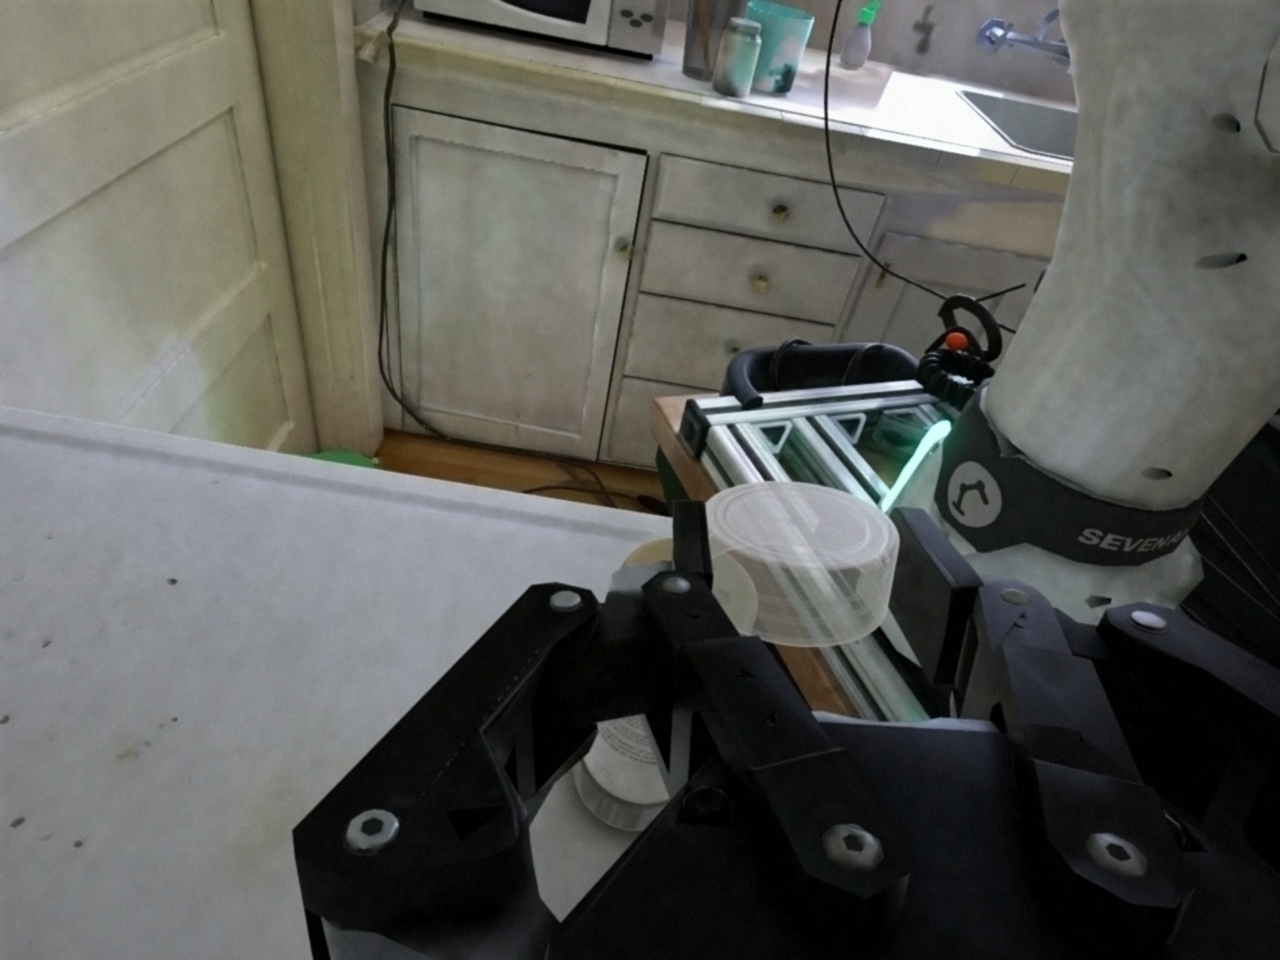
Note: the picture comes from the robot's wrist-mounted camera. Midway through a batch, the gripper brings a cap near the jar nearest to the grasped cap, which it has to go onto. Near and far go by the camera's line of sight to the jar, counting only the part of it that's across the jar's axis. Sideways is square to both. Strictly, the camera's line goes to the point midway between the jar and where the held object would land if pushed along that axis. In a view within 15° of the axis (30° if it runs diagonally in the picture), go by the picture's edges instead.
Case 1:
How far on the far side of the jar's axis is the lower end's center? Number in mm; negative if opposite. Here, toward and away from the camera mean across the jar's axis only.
-13.1
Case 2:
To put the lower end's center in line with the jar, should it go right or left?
left
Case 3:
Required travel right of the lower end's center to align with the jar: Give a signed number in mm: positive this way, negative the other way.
-23.4
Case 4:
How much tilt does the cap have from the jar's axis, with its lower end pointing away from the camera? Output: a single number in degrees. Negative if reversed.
-14
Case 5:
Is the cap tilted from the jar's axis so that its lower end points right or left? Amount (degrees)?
right, 12 deg
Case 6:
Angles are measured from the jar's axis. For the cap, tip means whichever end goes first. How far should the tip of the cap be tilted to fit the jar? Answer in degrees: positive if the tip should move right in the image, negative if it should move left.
-12°
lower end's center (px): x=788, y=589
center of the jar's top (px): x=688, y=587
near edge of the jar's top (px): x=665, y=641
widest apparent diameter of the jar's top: 145 px
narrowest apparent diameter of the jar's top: 107 px
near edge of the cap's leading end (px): x=770, y=642
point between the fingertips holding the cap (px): x=790, y=536
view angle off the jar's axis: 42 deg
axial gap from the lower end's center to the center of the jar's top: 26.4 mm
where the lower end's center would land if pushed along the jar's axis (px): x=759, y=656
